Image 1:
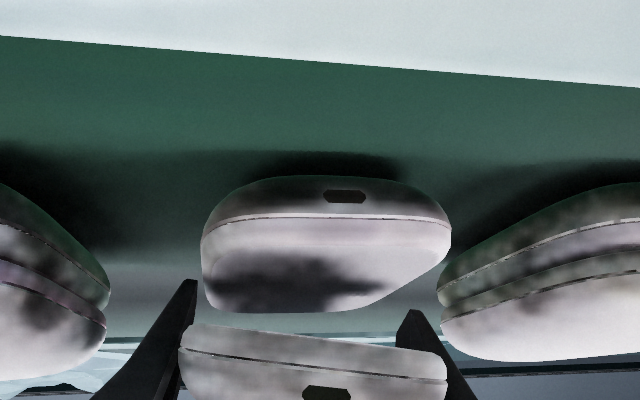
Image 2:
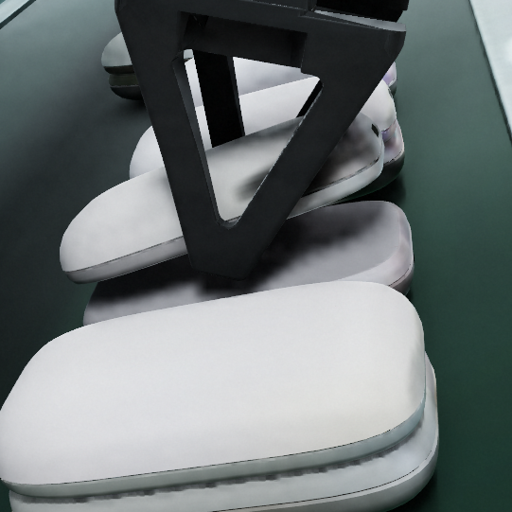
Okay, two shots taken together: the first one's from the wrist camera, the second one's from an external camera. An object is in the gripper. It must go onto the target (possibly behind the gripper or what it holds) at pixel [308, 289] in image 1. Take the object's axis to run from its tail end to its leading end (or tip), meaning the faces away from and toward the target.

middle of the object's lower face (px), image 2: [228, 217]
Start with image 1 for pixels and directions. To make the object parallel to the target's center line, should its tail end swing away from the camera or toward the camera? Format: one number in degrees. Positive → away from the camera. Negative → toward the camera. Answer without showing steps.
-6
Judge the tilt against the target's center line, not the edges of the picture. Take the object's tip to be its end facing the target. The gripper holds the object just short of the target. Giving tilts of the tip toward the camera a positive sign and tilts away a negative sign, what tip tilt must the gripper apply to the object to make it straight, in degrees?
-6°
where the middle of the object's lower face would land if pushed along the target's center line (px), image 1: [298, 289]
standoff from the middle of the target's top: 12.3 mm
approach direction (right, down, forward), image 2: [0.30, 0.90, 0.30]
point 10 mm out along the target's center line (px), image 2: [231, 228]
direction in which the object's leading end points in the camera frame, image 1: [0.12, -0.96, 0.25]
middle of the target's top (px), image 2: [241, 258]
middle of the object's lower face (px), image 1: [299, 335]
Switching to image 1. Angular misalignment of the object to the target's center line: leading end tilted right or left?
right
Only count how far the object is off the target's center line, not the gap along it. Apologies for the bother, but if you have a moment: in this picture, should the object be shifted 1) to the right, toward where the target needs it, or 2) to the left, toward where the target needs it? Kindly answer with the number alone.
1
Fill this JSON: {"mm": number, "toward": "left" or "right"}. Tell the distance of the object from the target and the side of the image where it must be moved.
{"mm": 2.7, "toward": "right"}
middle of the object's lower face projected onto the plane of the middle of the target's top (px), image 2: [240, 255]
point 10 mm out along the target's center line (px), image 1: [309, 326]
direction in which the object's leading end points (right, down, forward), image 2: [0.39, 0.91, 0.13]
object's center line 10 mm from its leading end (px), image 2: [215, 185]
